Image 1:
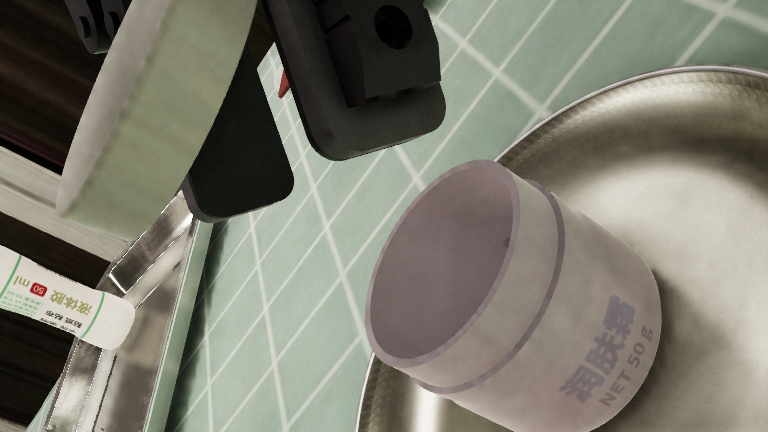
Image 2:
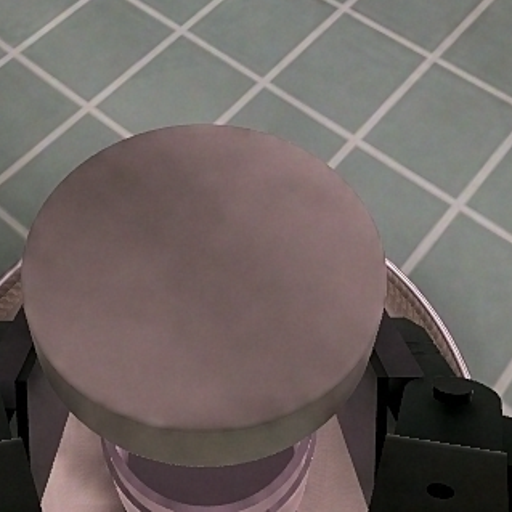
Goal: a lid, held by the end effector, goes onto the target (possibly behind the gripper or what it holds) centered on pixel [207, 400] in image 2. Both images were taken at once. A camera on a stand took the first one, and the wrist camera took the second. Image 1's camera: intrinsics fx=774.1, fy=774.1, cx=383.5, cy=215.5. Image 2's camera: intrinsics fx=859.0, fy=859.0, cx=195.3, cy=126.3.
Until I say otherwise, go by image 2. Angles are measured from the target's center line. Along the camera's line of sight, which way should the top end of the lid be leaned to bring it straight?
Toward the camera
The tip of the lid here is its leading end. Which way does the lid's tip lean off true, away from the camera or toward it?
Toward
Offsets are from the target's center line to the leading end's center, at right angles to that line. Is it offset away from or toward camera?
Toward
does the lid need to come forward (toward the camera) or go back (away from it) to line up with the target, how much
back, 4.4 mm
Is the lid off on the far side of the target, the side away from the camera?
No
